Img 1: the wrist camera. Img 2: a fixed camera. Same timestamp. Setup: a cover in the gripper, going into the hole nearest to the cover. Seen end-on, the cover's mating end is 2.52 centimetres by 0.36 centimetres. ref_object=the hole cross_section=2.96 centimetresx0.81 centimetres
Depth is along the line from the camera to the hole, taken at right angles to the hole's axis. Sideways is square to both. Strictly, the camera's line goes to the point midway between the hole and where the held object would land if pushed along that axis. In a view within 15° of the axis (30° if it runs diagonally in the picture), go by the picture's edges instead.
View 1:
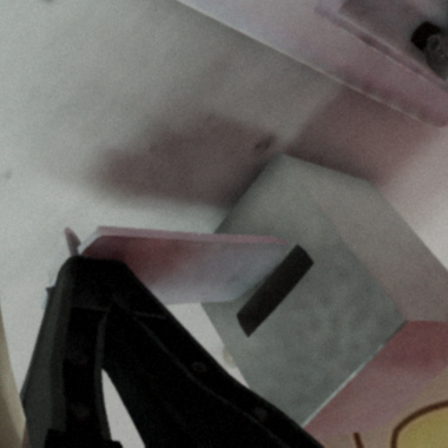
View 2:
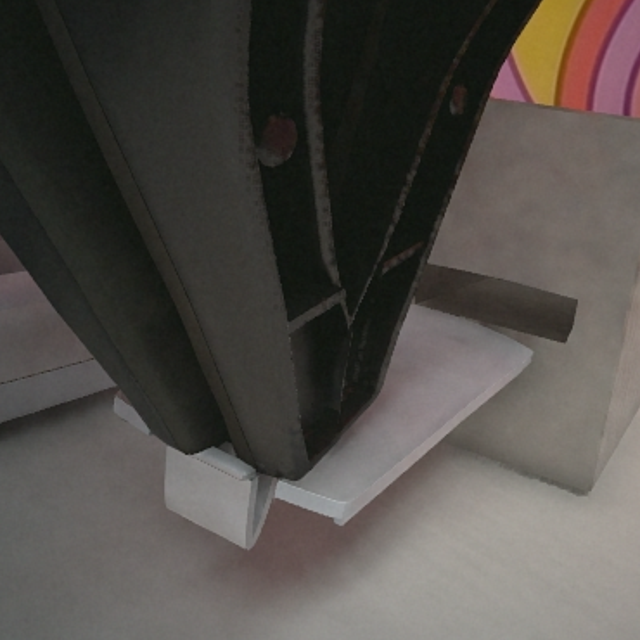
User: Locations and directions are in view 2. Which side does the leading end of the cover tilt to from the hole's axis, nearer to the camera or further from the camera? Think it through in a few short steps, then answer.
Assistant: Leading end at (469, 328)
50 mm back along its center line: (296, 418)
If it were straight, that would be at (272, 426)
The difference has a component of 23.9 px nearer to the camera
At about 7.37 px/mm, that's 23.9 / 7.37 = 3.2 mm
Its tail end leans asin(3.2 / 50) = 4° that way, so its leading end points further from the camera
Answer: further

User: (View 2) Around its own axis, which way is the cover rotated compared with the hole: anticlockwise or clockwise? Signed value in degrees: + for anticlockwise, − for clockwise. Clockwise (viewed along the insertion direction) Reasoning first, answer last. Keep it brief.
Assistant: Across its leading end, its midline runs from (422, 310) to (519, 346)
Matched to the hole, that would run from (421, 316) to (520, 340)
So it's rolled about 6° clockwise
Answer: -6

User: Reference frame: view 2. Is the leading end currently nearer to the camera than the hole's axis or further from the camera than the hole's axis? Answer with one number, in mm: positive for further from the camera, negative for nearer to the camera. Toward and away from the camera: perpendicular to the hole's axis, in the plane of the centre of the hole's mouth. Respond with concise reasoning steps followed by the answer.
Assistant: View 2: leading end at (469, 328), hole at (490, 300)
View 1: leading end at (265, 270), hole at (273, 291)
Let g be the gap along the axis, d the offset away from view 2's camera, and s the offset downward in view 2
s ≈ 2.8 mm
In view 2 it looks 5.2 mm out along the axis: 0.41 g + 0.91 d - 0.03 s = 5.2
In view 1 it looks 2.6 mm out along the axis: 0.64 g - 0.11 d + 0.76 s = 2.6
Solving: g = 1.6 mm, d = 5.1 mm
Answer: 5.1

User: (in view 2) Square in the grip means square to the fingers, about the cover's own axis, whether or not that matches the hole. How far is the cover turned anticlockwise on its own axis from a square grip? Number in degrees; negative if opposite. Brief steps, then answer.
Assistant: Across its leading end, its midline runs from (422, 310) to (519, 346)
Square in the fingers, that would run from (421, 314) to (520, 342)
So it's rolled about 5° clockwise
Answer: -5

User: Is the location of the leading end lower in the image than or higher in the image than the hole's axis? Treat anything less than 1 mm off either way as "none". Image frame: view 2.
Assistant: lower

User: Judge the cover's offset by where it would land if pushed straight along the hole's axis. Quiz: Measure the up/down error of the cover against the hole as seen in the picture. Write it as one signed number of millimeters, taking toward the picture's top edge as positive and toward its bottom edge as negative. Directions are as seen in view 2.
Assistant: -2.8 mm
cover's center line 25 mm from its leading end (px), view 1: (197, 270)
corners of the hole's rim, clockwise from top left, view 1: (298, 241), (315, 264), (248, 339), (234, 316)
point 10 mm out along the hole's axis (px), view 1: (248, 289)
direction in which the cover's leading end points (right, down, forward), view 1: [0.63, 0.09, 0.77]
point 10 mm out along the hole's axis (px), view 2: (466, 311)
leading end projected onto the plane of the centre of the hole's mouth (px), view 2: (473, 326)
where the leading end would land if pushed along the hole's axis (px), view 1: (269, 271)
